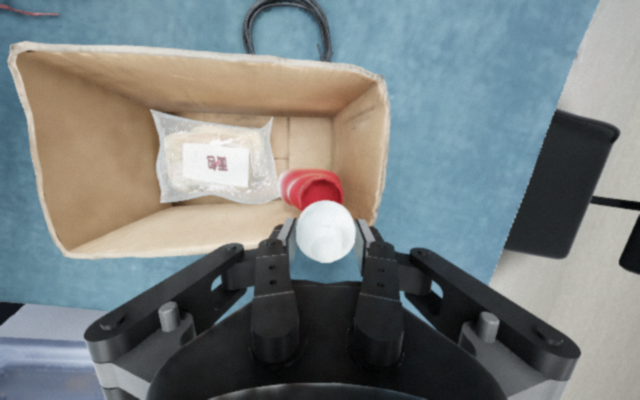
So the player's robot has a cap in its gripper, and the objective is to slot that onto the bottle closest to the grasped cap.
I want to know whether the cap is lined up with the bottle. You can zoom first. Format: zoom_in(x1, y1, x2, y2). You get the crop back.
zoom_in(230, 130, 380, 280)
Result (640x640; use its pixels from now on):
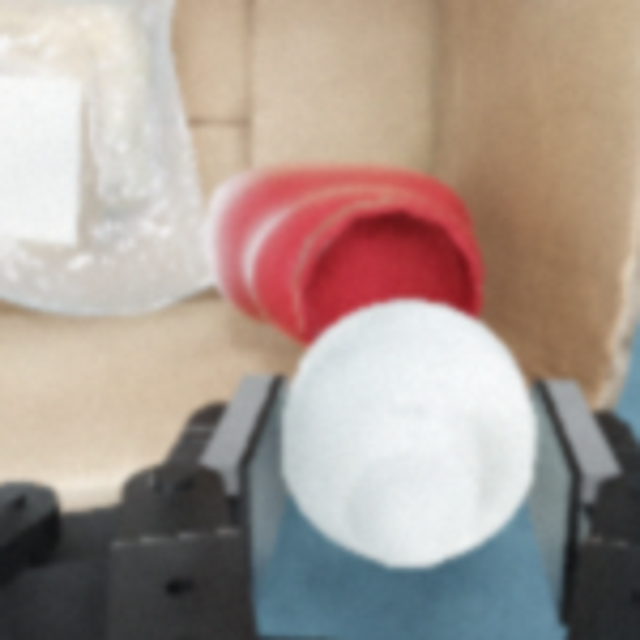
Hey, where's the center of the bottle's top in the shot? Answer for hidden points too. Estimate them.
(391, 297)
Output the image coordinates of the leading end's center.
(408, 414)
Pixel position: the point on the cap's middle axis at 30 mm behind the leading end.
(408, 492)
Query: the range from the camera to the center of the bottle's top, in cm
17.6 cm
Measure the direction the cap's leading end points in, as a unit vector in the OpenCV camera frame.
[0.02, -0.25, 0.97]
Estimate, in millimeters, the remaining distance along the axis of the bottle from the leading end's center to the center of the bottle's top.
Can't tell exactly when looking along the axis: roughly 7 to 26 mm. A look from the side would settle it.
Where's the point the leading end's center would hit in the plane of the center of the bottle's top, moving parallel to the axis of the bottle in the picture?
(392, 389)
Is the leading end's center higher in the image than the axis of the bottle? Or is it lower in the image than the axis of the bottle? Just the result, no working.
lower
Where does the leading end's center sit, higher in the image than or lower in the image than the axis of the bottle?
lower
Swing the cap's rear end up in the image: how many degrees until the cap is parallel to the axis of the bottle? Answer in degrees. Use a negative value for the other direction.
4
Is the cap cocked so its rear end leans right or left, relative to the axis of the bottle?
left
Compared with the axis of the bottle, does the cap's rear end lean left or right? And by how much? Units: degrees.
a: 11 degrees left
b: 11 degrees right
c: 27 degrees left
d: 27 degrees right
a
